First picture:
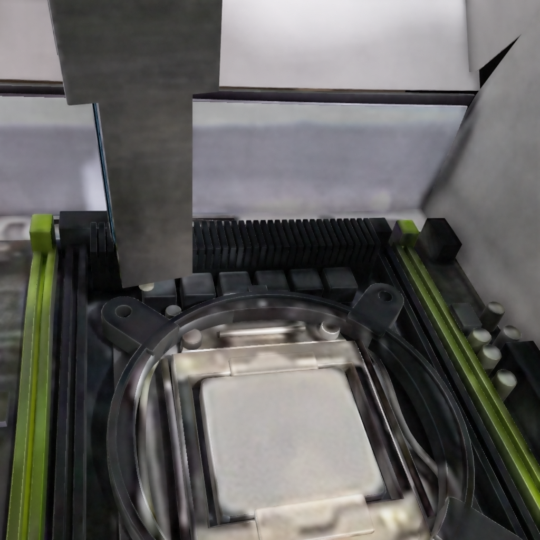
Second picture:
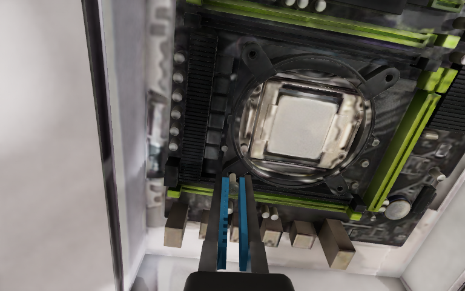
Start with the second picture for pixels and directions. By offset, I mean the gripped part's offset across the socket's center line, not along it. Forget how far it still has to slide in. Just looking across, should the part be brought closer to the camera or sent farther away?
farther away

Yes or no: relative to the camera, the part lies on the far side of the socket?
No

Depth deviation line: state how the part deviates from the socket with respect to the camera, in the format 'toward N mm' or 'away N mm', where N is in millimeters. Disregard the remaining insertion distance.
toward 5.8 mm

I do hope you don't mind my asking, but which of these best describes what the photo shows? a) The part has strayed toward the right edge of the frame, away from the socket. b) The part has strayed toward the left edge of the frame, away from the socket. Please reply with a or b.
a

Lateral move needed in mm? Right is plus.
-1.6 mm

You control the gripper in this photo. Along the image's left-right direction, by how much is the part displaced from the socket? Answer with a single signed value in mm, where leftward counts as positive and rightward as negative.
-1.6 mm
